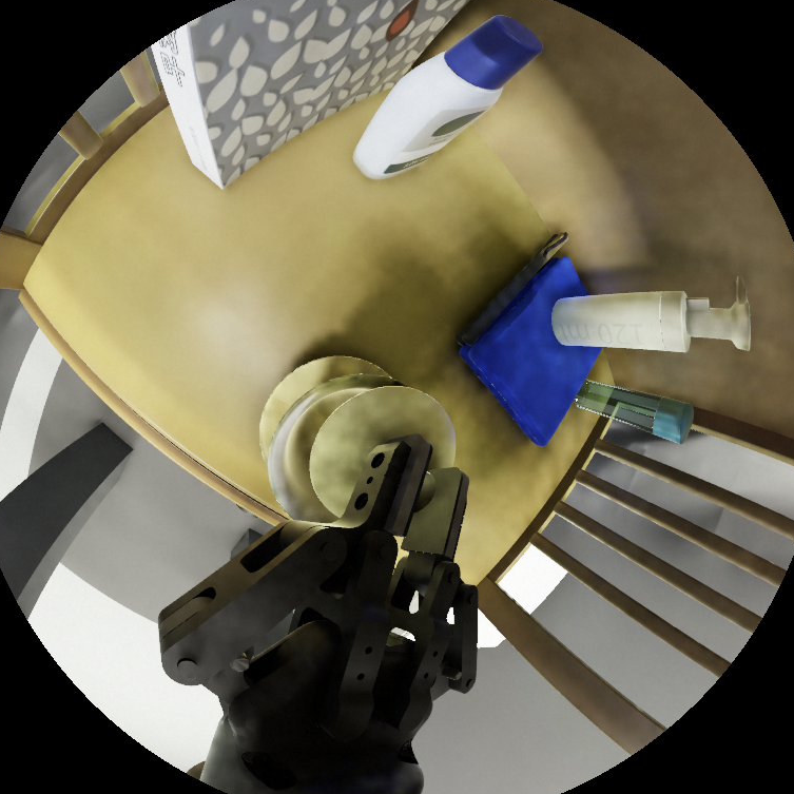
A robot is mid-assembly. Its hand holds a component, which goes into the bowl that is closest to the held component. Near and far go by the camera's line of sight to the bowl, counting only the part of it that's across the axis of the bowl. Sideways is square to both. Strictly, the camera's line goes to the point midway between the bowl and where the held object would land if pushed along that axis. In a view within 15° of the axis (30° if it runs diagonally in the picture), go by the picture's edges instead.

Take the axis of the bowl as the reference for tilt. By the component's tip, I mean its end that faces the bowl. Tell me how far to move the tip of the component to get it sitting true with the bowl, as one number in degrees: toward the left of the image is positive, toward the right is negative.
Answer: 2°
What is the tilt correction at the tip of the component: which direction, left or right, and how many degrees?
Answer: Left, 2°
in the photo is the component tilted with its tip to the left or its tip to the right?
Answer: right
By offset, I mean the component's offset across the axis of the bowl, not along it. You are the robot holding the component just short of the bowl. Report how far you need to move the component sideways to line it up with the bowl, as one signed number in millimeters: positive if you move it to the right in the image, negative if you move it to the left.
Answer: -12 mm
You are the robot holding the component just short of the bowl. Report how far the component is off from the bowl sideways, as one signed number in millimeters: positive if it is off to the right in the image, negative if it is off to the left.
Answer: +12 mm
